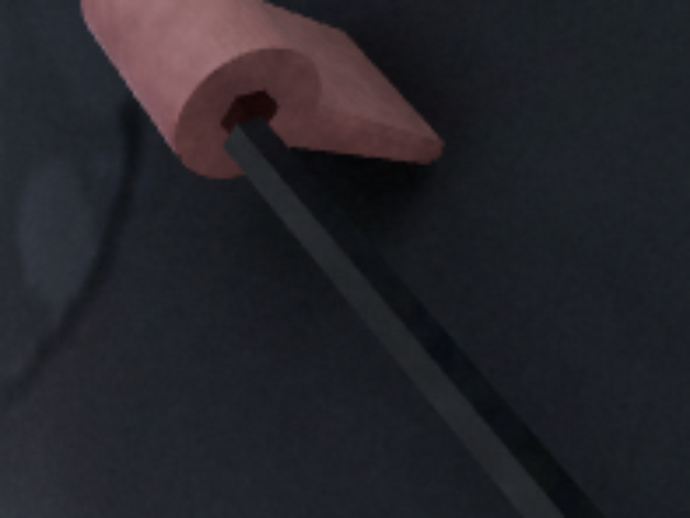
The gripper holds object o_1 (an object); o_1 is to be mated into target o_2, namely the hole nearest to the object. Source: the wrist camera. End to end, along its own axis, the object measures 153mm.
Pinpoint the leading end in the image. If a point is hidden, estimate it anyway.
(247, 138)
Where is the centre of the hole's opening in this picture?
(250, 115)
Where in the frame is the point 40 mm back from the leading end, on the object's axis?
(490, 431)
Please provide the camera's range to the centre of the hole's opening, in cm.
13.0 cm
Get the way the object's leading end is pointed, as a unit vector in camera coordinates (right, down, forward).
[-0.56, -0.65, 0.51]
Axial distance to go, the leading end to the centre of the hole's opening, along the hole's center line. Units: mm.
4.2 mm
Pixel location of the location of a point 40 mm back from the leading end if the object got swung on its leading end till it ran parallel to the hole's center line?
(473, 441)
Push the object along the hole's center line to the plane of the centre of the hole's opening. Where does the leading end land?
(228, 112)
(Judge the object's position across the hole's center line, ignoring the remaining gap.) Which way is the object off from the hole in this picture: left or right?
left
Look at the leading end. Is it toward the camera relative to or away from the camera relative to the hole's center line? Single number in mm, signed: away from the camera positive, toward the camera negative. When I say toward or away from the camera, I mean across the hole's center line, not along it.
-2.3
